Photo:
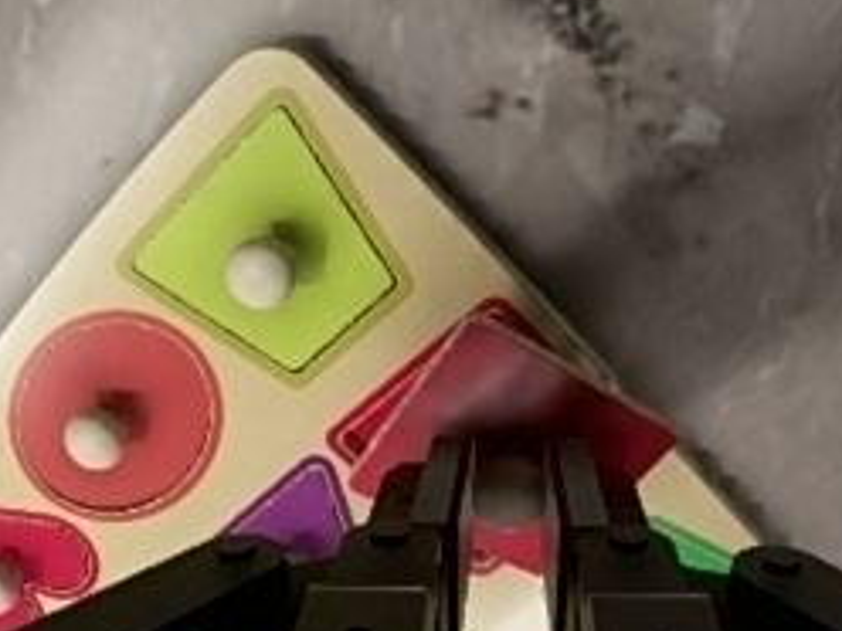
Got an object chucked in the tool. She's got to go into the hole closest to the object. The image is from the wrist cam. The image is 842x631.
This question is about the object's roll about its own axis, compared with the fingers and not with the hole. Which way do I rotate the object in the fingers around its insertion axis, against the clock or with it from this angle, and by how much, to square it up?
Against the clock, 32°

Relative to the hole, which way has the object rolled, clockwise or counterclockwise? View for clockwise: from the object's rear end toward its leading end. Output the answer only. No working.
Counterclockwise

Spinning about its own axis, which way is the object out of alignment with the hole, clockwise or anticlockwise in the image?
It's out anticlockwise.

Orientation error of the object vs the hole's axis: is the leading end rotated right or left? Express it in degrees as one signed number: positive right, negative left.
-1

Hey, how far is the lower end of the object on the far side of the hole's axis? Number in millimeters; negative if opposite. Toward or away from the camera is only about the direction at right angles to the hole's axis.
-13.9

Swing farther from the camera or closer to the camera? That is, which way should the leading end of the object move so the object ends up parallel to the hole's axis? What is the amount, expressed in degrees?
9° farther

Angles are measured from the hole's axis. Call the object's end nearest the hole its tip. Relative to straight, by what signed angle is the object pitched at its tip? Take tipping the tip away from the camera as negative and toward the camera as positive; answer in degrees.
+9°

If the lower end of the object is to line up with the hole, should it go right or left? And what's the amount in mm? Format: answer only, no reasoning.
4.3 mm left

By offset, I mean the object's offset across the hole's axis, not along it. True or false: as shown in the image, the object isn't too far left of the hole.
True

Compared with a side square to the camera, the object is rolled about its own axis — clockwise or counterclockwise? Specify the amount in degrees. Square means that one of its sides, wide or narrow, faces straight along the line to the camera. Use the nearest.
33° clockwise
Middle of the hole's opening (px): [487, 448]
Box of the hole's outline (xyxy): [336, 308, 638, 568]
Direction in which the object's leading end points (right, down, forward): [0.01, -0.61, 0.79]
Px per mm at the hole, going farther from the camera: 4.2
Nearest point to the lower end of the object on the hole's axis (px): [482, 516]
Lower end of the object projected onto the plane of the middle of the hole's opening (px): [511, 388]
